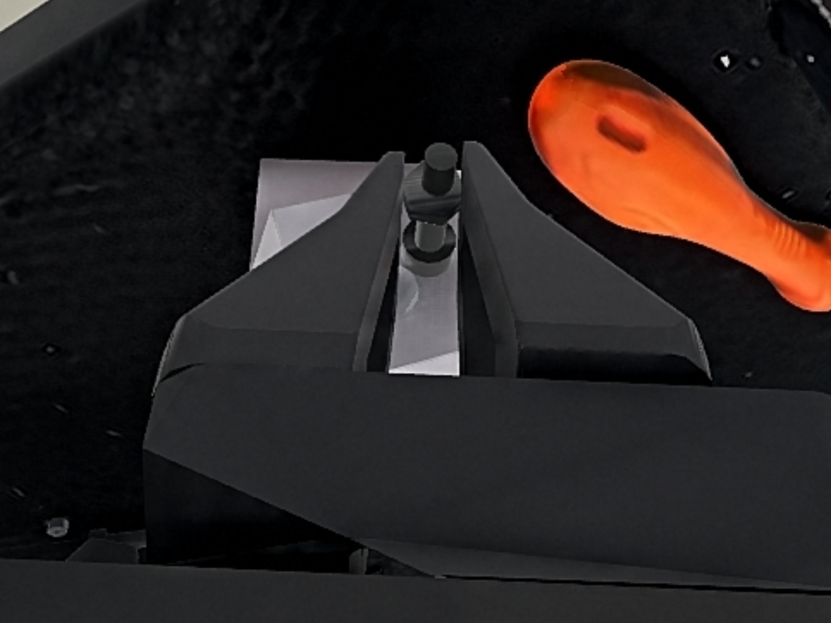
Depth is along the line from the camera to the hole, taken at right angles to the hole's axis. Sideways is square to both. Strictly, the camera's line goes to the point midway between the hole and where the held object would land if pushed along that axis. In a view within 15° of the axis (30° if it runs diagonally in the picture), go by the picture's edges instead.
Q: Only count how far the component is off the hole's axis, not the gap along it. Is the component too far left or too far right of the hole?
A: right
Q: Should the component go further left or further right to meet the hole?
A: left
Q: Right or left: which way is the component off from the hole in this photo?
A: It's off to the right.
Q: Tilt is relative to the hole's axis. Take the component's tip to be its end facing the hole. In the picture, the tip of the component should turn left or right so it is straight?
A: left
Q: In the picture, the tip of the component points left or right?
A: right
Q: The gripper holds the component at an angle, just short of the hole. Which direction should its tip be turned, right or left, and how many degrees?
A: Left, 10.7 degrees
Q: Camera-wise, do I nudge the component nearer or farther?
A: nearer
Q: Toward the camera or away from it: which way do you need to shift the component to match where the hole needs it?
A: Toward
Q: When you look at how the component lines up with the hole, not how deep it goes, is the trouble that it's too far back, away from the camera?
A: Yes
